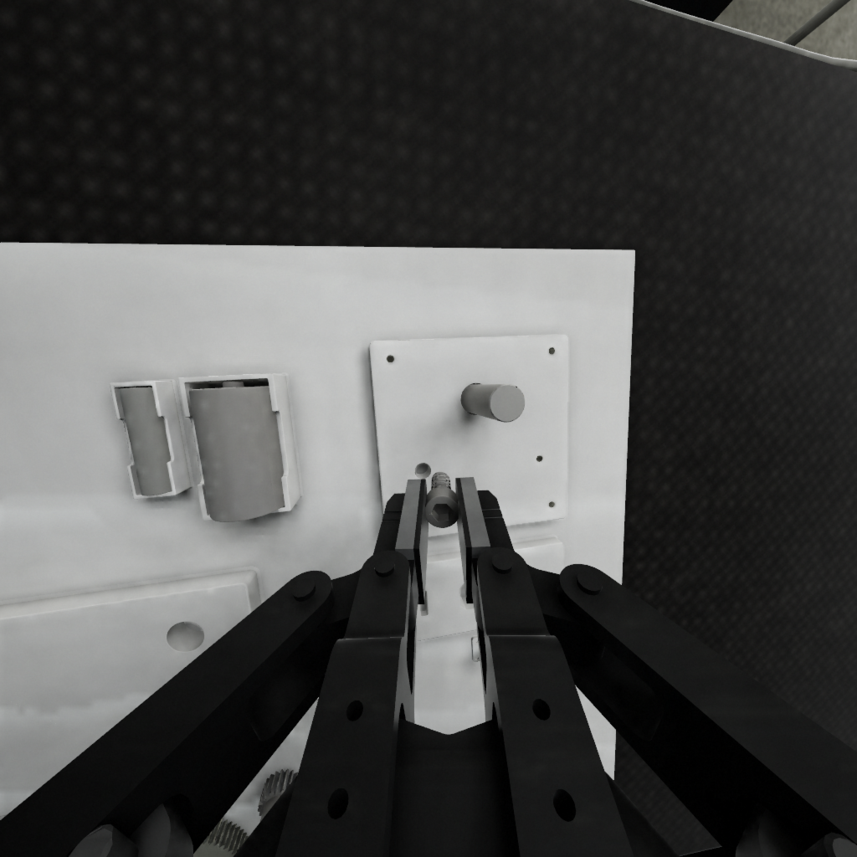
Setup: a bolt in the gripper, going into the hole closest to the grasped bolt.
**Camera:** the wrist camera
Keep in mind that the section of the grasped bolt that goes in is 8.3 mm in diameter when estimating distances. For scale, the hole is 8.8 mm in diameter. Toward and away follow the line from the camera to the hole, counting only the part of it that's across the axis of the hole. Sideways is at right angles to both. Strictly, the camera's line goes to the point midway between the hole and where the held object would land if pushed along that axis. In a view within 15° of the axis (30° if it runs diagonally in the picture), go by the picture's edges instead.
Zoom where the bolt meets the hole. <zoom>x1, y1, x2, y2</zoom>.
<zoom>390, 430, 490, 530</zoom>
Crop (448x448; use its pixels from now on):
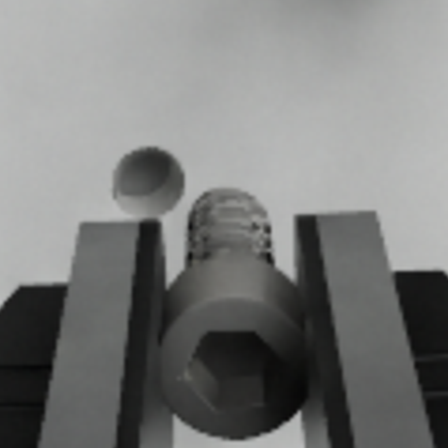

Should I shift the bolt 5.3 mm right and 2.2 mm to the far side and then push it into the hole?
No. That move goes the wrong way. Tilt the bolt's rear end 12.3 deg right, pivoting on its leading end. Move the bolt 5.3 mm left and 2.2 mm to the far side. Then slide it straight in.

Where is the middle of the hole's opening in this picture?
(148, 184)

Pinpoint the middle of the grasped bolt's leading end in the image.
(228, 224)

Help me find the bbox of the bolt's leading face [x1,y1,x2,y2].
[186, 185, 270, 263]

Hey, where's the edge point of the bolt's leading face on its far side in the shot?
(248, 258)

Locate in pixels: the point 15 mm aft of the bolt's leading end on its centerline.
(231, 294)

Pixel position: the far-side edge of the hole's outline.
(166, 214)

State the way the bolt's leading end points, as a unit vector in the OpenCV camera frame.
[0.02, -0.24, 0.97]

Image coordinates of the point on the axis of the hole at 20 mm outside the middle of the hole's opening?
(175, 234)

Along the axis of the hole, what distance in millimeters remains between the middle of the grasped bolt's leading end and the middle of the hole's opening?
31.4 mm

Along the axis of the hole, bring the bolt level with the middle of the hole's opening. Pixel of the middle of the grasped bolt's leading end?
(176, 147)
